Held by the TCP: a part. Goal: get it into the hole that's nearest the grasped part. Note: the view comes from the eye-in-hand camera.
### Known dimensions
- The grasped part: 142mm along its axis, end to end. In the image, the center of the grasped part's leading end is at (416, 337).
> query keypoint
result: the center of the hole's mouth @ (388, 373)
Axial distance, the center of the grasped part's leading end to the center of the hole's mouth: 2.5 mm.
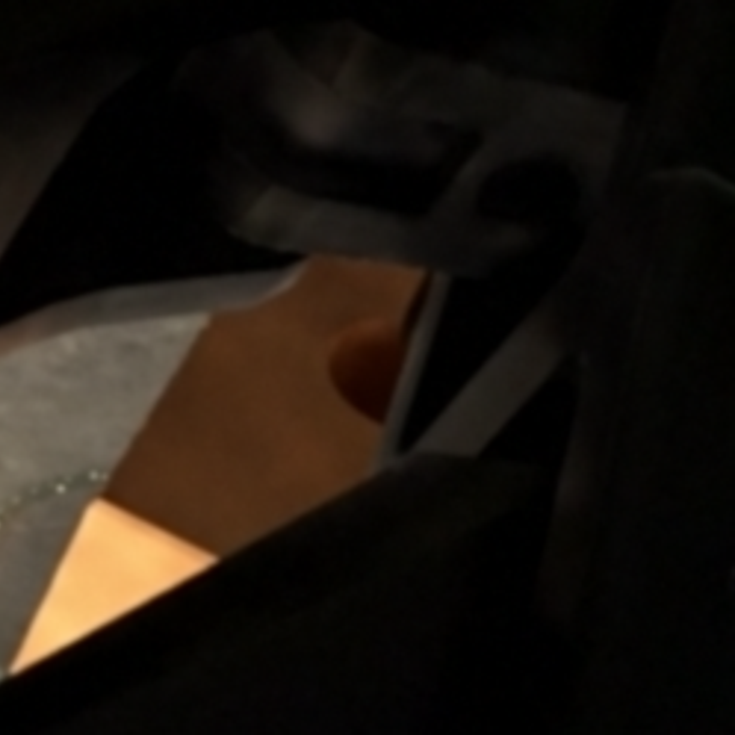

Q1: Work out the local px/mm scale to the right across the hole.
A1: 11.7
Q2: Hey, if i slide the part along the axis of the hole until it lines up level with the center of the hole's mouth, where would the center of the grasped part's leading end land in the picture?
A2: (406, 354)
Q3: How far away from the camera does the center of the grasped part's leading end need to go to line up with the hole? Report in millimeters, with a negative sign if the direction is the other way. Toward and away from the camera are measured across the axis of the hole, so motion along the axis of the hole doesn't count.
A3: -2.8
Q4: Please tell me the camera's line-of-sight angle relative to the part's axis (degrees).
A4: 40 degrees
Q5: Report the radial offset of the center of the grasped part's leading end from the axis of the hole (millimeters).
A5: 2.9 mm
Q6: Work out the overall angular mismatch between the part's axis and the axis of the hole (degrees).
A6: 8 degrees
